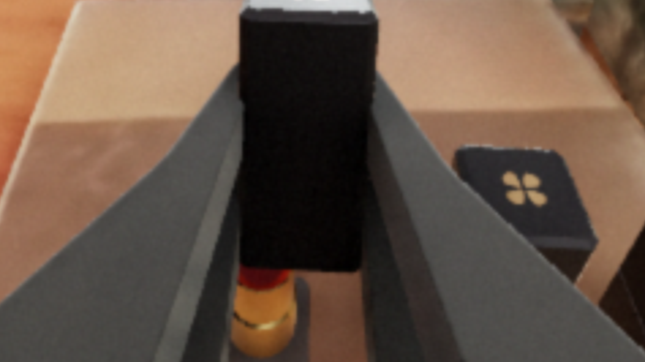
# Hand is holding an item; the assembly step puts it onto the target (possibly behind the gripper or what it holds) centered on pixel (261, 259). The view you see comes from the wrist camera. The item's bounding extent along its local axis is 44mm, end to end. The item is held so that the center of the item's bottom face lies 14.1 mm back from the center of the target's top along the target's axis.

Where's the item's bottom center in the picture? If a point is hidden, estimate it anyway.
[299, 228]
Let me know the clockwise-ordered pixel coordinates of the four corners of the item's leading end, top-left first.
[247, 190], [353, 195], [363, 274], [235, 267]
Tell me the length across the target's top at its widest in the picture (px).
68
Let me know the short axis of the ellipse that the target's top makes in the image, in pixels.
62
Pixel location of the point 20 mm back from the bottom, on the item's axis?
[303, 127]
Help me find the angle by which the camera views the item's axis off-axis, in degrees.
52
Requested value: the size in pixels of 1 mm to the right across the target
5.1
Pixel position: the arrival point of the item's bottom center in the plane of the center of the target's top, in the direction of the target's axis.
[297, 272]
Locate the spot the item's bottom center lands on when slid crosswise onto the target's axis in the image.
[261, 215]
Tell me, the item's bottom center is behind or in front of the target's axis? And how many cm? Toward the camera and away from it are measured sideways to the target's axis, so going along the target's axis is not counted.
0.22 cm in front
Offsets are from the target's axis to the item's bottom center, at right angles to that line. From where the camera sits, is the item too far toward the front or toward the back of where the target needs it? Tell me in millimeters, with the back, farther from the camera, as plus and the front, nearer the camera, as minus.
-2.2 mm
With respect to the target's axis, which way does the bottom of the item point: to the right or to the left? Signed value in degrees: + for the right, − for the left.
0
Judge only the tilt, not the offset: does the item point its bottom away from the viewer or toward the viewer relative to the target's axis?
Toward
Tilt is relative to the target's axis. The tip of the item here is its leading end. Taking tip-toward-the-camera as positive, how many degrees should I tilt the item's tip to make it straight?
-19 degrees
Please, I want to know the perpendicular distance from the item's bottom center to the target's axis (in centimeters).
0.74
